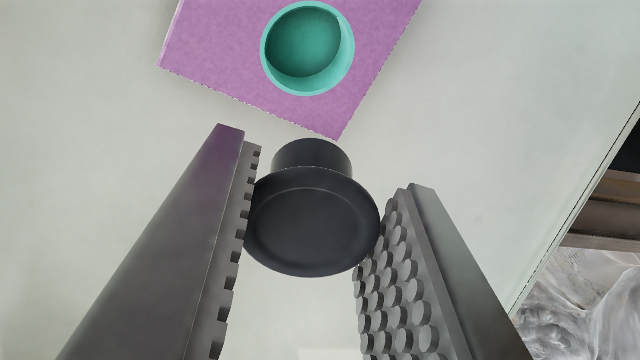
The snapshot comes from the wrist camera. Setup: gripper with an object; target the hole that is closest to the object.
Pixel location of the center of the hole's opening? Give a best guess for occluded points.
x=307, y=50

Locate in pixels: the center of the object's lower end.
x=311, y=171

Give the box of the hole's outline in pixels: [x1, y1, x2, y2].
[264, 6, 350, 91]

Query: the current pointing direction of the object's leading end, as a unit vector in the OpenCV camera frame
[0.02, -0.62, 0.79]

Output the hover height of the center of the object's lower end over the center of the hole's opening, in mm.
31.3 mm

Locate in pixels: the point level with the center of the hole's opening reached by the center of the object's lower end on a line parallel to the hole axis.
x=290, y=107

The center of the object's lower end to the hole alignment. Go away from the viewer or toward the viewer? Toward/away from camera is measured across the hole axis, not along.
Toward

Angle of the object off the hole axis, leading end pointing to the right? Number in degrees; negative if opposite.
+13
